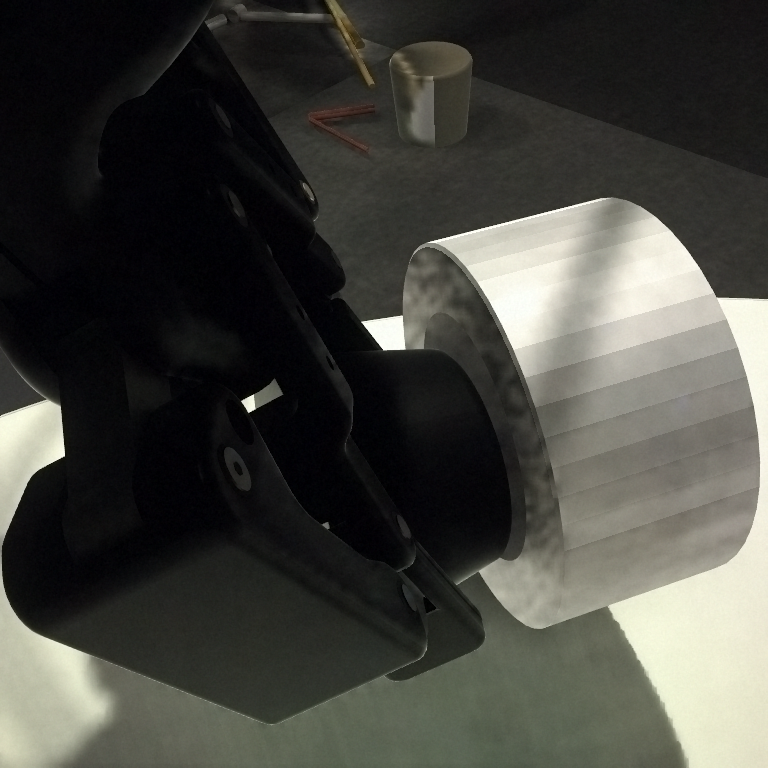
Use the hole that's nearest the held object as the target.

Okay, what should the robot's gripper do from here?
Swing the held object's back end 3.1° away from the camera, pivoting on its leading end. Move the held object 3 mm up in the image and 8 mm away from the camera. Then guide it straight in.
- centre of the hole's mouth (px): (470, 436)
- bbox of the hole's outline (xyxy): [423, 312, 526, 560]
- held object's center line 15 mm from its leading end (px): (399, 472)
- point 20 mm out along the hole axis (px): (386, 461)
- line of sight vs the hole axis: 74.0°
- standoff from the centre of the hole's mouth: 5 mm
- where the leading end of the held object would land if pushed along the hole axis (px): (483, 447)
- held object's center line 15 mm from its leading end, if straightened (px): (398, 473)
